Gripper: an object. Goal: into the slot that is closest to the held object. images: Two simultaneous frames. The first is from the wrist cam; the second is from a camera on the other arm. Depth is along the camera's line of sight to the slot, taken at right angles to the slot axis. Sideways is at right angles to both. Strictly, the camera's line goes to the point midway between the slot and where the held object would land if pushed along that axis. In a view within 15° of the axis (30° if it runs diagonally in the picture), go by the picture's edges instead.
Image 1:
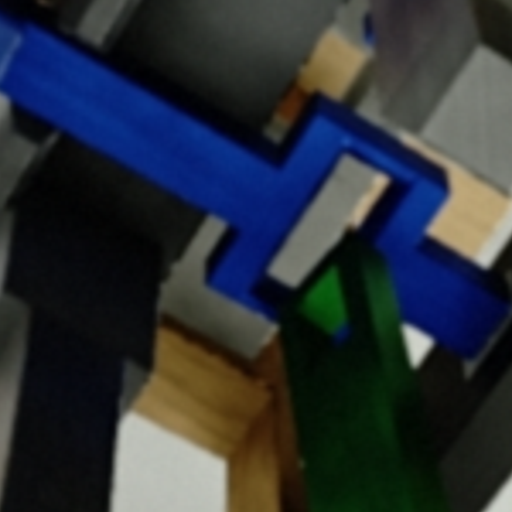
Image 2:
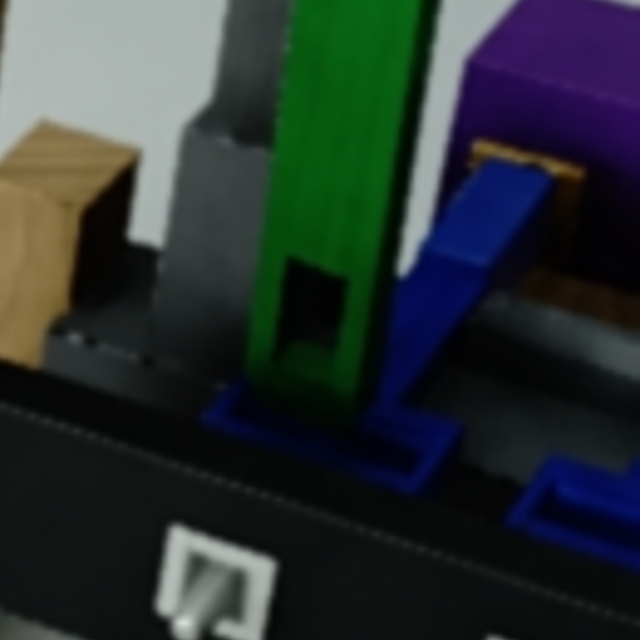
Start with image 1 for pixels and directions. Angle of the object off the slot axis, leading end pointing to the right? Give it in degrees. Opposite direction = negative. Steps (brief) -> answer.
Leading end at [326, 265]
30 mm back along its center line: [360, 426]
If it were straight, that would be at [333, 411]
The difference has a component of 25.8 px to the right
At about 10.96 px/mm, that's 25.8 / 10.96 = 2.4 mm
Its rear end leans asin(2.4 / 30) = 5° that way, so its leading end points to the left
Answer: -5
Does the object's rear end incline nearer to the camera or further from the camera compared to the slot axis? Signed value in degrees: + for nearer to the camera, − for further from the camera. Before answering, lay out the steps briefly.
If it were straight, the object would be seen about 26° from end-on
It's seen about 30° from end-on
Its rear end leans 30 - 26 = 4° further from the camera, so its leading end points nearer to the camera
Answer: -4
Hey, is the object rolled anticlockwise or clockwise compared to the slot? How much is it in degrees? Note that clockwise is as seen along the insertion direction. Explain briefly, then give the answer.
Across its leading end, its midline runs from [295, 300] to [358, 229]
Matched to the slot, that would run from [300, 303] to [353, 226]
So it's rolled about 7° clockwise
Answer: 7 degrees clockwise
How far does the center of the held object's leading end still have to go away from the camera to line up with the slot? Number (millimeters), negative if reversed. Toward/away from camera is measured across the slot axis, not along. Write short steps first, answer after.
Image 1: leading end at [326, 265], slot at [328, 239]
Image 2: leading end at [306, 417], slot at [329, 427]
Let g be the gap along the axis, d the offset away from image 1's camera, and s the offset to the right in image 1
s ≈ -0.3 mm
In image 1 it looks 2.5 mm out along the axis: 0.42 g + 0.91 d = 2.5
In image 2 it looks 0.5 mm out along the axis: 0.84 g - 0.18 d - 0.51 s = 0.5
Solving: g = 0.9 mm, d = 2.3 mm
Answer: -2.3
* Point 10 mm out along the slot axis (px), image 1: [330, 284]
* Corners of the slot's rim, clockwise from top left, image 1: [344, 151], [405, 187], [312, 324], [252, 290]
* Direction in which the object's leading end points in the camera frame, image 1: [-0.18, -0.65, 0.74]
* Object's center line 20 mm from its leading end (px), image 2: [330, 255]
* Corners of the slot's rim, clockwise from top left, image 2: [256, 382], [430, 439], [405, 472], [229, 414]
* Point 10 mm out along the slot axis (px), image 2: [345, 342]
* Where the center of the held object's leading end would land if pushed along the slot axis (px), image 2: [304, 425]
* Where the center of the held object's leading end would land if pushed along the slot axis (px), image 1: [326, 261]
